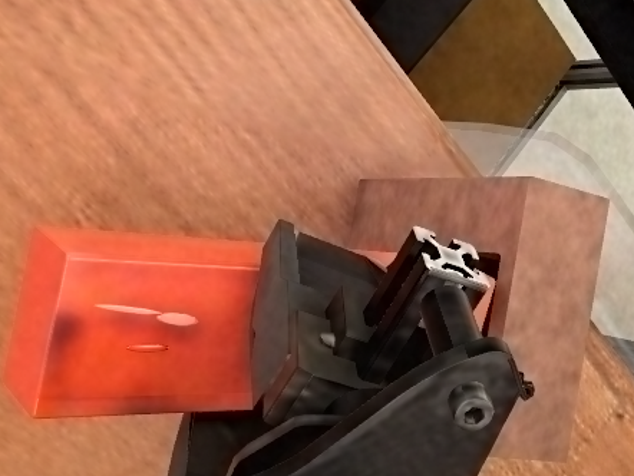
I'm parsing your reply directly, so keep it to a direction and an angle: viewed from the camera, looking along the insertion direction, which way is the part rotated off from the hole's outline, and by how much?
clockwise 16°

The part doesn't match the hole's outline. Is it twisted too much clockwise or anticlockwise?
clockwise

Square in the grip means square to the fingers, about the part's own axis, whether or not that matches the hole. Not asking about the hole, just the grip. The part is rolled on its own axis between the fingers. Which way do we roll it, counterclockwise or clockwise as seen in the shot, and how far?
Clockwise, 20°

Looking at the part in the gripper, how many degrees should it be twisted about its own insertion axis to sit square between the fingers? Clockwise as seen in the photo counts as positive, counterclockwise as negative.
20°

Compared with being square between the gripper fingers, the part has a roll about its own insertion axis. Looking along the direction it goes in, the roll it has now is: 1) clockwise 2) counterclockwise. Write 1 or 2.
2

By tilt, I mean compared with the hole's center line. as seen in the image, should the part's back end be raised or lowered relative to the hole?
it should be raised.

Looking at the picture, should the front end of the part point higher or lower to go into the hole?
lower

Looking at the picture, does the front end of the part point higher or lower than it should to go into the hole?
higher

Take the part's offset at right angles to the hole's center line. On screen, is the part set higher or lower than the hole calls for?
lower

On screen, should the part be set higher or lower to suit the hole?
higher

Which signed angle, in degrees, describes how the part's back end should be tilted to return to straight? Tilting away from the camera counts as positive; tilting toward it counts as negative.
+6°

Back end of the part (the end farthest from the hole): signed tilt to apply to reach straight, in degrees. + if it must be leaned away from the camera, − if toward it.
6°

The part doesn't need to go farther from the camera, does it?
Yes, it does.
